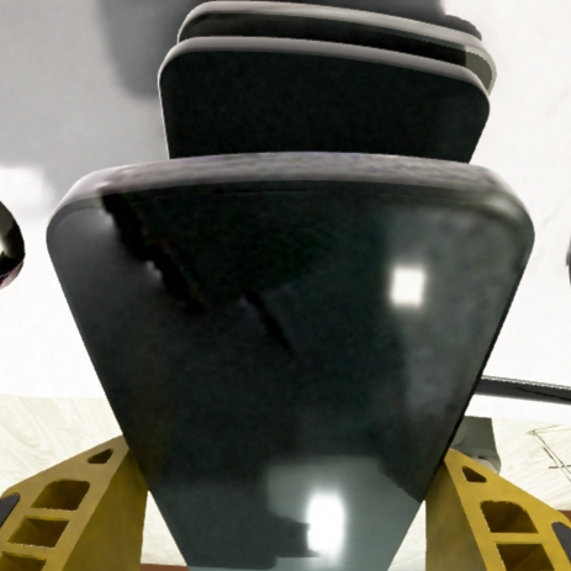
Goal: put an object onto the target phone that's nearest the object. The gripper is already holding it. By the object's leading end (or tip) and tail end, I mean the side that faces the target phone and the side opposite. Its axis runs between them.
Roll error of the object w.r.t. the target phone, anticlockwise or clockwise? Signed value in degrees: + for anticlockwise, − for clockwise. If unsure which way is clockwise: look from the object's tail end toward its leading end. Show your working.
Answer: Across its leading end, its midline runs from (149, 441) to (427, 448)
Matched to the target phone, that would run from (147, 435) to (425, 453)
So it's rolled about 4° anticlockwise
Final answer: 4
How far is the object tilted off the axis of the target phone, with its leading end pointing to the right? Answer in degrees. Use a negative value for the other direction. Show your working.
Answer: Leading end at (287, 443)
10 mm back along its center line: (286, 477)
If it were straight, that would be at (287, 481)
The difference has a component of 0.7 px to the left
At about 4.03 px/mm, that's 0.7 / 4.03 = 0.2 mm
Its tail end leans asin(0.2 / 10) = 1° that way, so its leading end points to the right
Final answer: 1
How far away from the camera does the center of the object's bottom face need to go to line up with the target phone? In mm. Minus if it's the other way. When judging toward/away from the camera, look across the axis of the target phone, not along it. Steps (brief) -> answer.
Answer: Leading end at (287, 443), target phone at (302, 288)
Gap along the axis ≈ 54.7 mm
Pushed straight on, it lands at (289, 279)
Its miss has a component of 9.1 px nearer to the camera
Scale that way ≈ 2.01 px/mm
Offset = 9.1 / 2.01 = 4.5 mm
Final answer: 4.5
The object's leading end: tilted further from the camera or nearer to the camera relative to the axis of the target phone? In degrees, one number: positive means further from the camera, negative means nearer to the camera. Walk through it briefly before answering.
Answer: Leading end at (287, 443)
10 mm back along its center line: (286, 477)
If it were straight, that would be at (287, 481)
The difference has a component of 2.9 px nearer to the camera
At about 1.18 px/mm, that's 2.9 / 1.18 = 2.5 mm
Its tail end leans asin(2.5 / 10) = 14° that way, so its leading end points further from the camera
Final answer: 14
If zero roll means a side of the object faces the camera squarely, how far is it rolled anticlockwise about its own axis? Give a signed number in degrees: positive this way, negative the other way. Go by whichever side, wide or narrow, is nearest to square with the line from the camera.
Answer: 1
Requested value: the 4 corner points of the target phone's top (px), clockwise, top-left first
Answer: (152, 55), (504, 90), (365, 401), (207, 395)
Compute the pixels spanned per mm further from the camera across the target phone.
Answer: 2.0
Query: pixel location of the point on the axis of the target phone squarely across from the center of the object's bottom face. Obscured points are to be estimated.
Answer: (302, 450)
